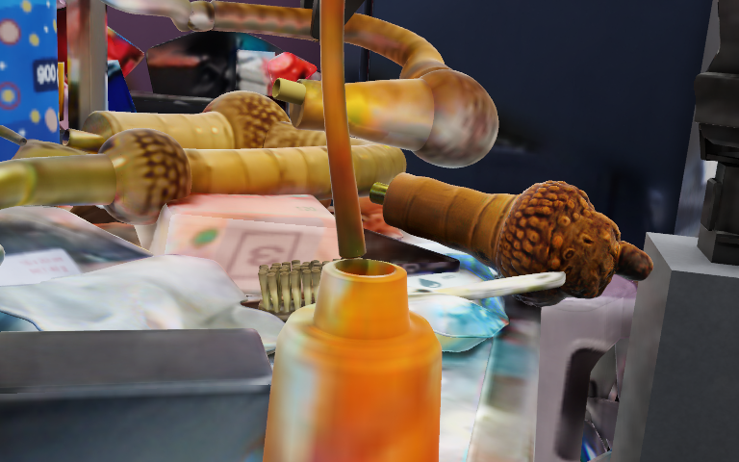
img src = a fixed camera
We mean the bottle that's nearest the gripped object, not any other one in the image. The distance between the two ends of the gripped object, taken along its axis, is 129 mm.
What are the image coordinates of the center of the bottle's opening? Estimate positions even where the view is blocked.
[365, 267]
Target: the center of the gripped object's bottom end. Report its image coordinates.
[352, 257]
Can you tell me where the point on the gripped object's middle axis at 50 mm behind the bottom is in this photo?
[340, 52]
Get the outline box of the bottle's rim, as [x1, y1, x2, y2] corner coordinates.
[335, 259, 395, 276]
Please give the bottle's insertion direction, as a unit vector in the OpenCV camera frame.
[-0.07, 0.97, 0.23]
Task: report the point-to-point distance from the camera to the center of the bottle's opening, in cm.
18.9 cm
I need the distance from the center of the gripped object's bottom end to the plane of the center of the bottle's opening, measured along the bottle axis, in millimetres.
1 mm
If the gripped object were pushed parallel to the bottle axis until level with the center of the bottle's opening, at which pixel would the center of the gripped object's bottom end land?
[352, 261]
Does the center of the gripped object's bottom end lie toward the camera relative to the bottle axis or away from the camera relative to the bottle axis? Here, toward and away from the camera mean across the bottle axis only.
away
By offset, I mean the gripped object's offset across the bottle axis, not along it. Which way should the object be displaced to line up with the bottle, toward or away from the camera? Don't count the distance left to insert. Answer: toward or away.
toward
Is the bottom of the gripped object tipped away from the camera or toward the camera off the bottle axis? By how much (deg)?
toward, 4.0 deg
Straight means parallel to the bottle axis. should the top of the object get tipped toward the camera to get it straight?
yes
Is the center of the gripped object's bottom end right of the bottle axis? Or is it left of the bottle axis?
left
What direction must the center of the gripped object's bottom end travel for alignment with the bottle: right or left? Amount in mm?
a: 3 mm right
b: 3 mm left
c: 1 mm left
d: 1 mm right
a
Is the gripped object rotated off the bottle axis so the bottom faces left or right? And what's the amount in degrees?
right, 7.1 deg
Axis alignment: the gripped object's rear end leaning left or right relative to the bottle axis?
left
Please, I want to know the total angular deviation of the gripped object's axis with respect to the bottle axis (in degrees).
8.1 deg
